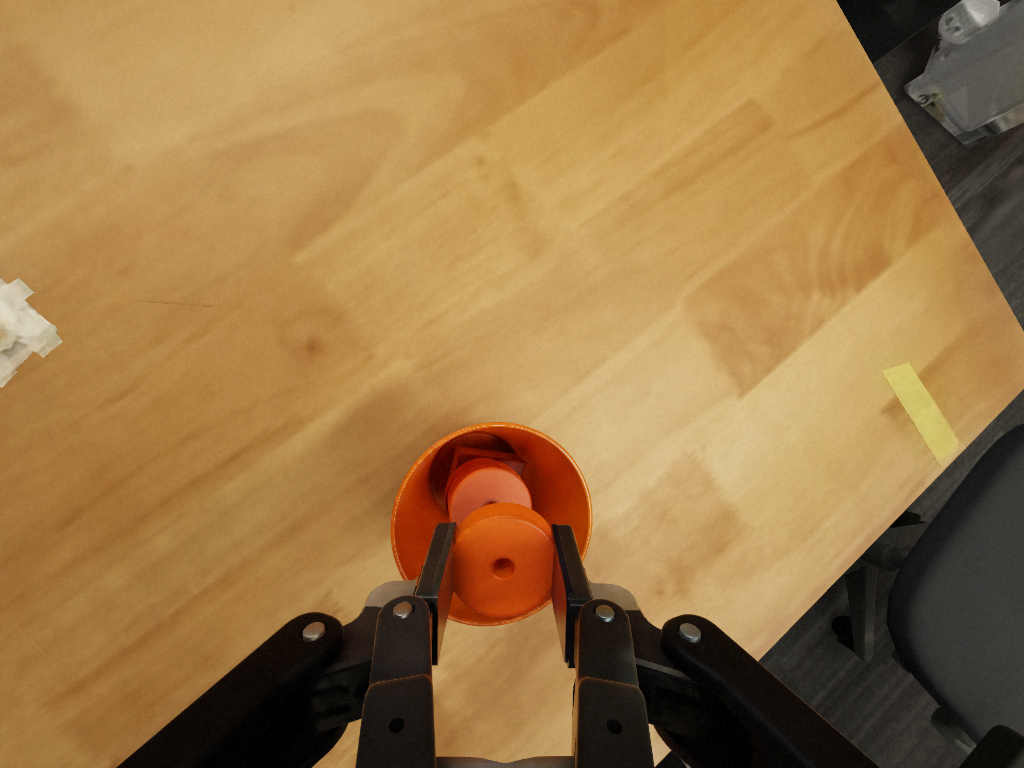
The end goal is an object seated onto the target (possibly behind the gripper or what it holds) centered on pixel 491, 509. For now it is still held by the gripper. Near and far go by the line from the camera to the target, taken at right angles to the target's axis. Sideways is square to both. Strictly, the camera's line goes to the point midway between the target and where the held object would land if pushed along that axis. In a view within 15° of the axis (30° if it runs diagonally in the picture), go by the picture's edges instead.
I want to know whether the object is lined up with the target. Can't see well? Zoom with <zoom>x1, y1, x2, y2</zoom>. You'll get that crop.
<zoom>330, 410, 590, 670</zoom>
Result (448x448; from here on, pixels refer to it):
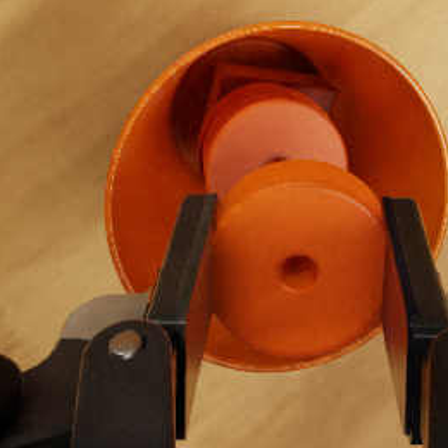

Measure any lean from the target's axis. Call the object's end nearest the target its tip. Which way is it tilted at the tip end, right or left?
right

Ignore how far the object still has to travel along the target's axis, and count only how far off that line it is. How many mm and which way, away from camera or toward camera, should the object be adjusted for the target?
3.2 mm toward the camera.

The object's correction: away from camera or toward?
Toward the camera.

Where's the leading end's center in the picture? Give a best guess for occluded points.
(299, 242)

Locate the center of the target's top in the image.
(278, 172)

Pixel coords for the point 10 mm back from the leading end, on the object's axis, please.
(299, 273)

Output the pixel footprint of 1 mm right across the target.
4.0

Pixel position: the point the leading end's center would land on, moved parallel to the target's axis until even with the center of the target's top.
(276, 187)

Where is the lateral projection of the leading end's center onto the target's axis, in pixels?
(301, 224)
